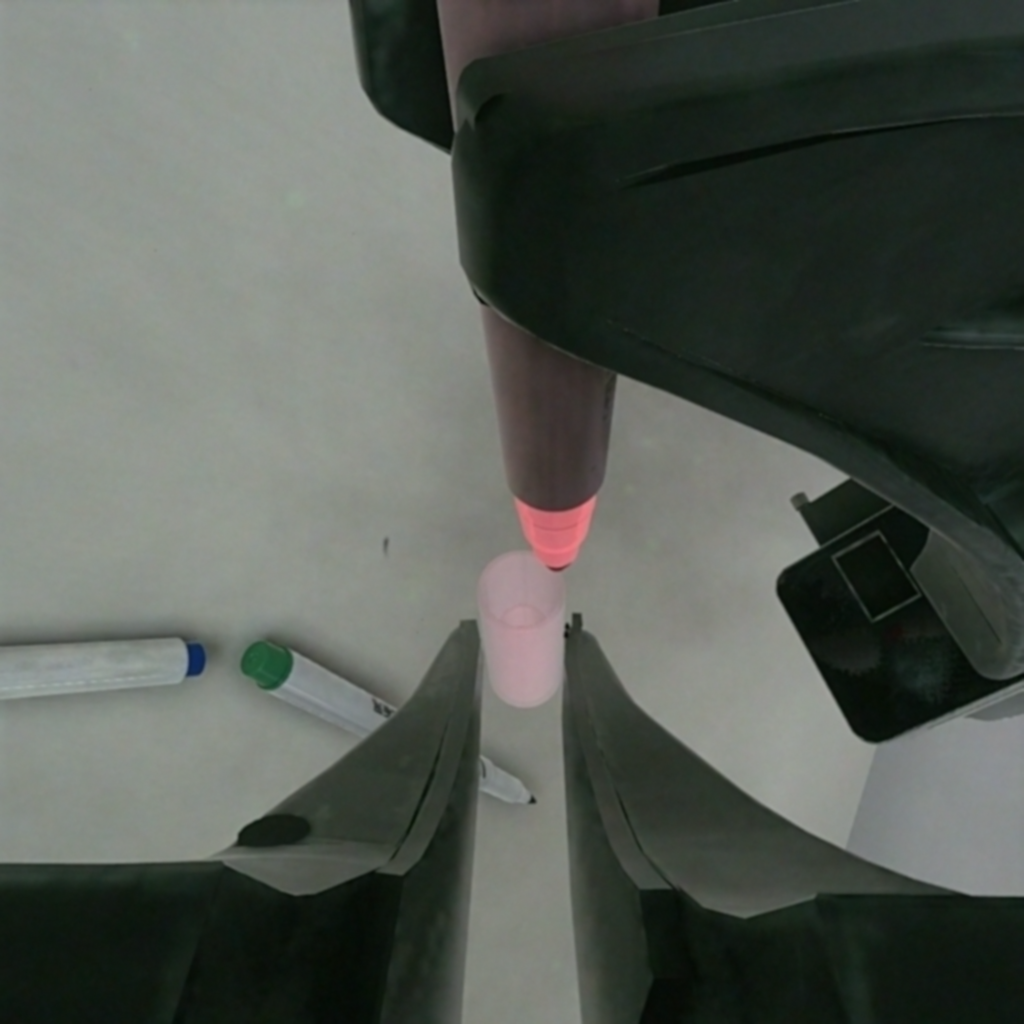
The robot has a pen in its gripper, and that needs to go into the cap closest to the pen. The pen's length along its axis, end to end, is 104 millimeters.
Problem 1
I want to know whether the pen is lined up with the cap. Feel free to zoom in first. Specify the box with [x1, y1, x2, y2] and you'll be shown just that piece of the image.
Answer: [410, 410, 660, 660]
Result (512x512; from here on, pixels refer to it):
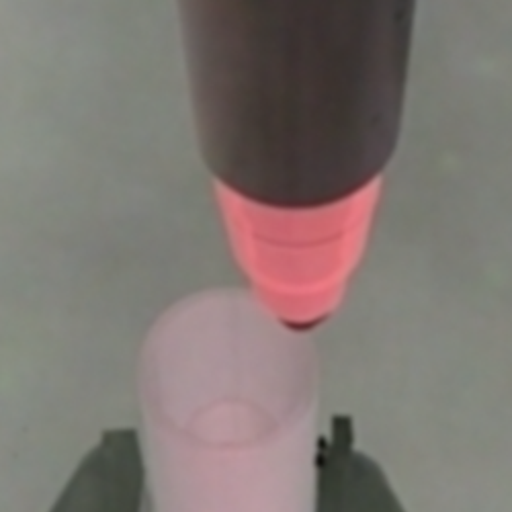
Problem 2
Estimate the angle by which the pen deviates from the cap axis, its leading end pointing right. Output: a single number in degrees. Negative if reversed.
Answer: 1.5
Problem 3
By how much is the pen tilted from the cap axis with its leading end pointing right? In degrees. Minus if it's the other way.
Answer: 1.5
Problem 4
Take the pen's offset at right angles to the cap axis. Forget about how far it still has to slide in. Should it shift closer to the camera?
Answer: Yes
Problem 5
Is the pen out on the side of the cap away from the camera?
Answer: Yes
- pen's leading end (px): [303, 319]
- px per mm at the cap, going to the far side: 13.4
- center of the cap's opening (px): [228, 368]
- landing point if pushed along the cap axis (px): [302, 338]
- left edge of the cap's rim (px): [149, 367]
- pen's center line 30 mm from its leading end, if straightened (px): [316, 82]
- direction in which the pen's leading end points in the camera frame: [0.05, 0.47, 0.88]
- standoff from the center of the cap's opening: 3 mm
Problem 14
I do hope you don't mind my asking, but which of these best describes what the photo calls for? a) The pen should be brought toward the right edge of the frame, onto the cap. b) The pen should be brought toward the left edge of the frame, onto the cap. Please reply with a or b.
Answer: b
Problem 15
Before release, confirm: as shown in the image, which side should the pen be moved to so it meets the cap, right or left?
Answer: Left
